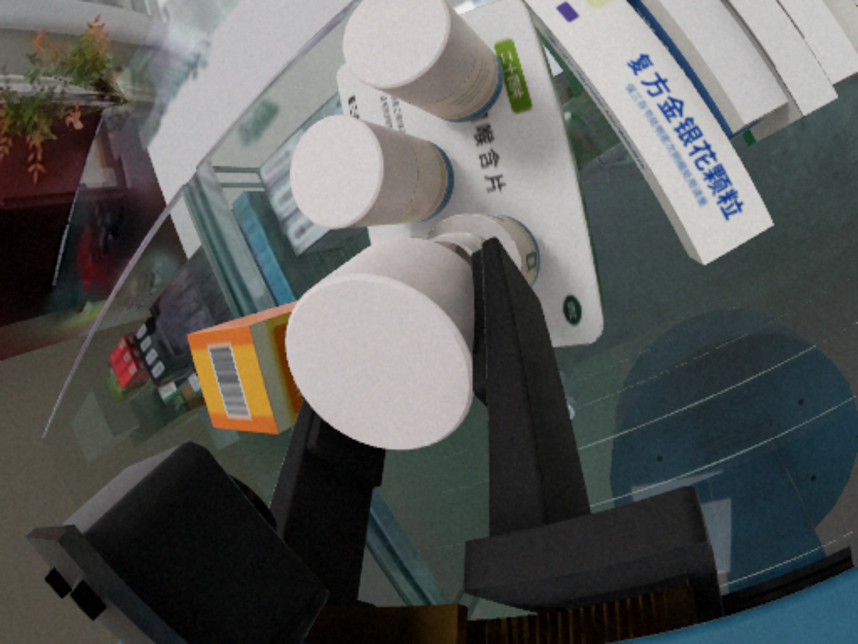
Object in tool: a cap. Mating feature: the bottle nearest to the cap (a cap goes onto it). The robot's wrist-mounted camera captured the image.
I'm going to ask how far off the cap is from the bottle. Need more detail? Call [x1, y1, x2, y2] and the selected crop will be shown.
[290, 180, 550, 440]
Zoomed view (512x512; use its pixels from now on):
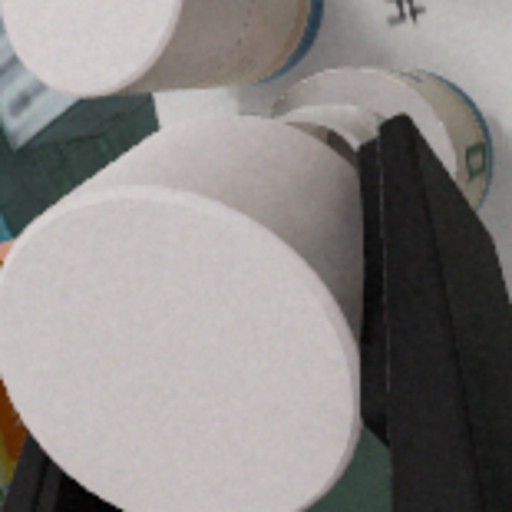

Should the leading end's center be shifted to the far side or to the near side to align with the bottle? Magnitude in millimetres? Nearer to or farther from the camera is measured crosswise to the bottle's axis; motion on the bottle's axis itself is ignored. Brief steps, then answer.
Leading end at [242, 271], bottle at [301, 194]
Gap along the axis ≈ 33.6 mm
Pushed straight on, it lands at [336, 225]
Its miss has a component of 20.0 px to the near side
Scale that way ≈ 5.77 px/mm
Offset = 20.0 / 5.77 = 3.5 mm
Answer: far side, 3.5 mm

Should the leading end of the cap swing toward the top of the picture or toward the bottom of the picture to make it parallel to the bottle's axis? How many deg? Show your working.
Leading end at [242, 271]
20 mm back along its center line: [184, 349]
If it were straight, that would be at [157, 312]
The difference has a component of 44.8 px toward the bottom of the picture
At about 9.55 px/mm, that's 44.8 / 9.55 = 4.7 mm
Its tail end leans asin(4.7 / 20) = 14° that way, so its leading end points toward the top of the picture
Answer: down, 14°

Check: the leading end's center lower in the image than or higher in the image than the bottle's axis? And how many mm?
lower, 6.7 mm

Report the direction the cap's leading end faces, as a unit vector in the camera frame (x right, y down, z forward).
[0.27, -0.42, 0.87]

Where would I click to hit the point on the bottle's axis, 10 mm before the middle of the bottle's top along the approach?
[276, 203]
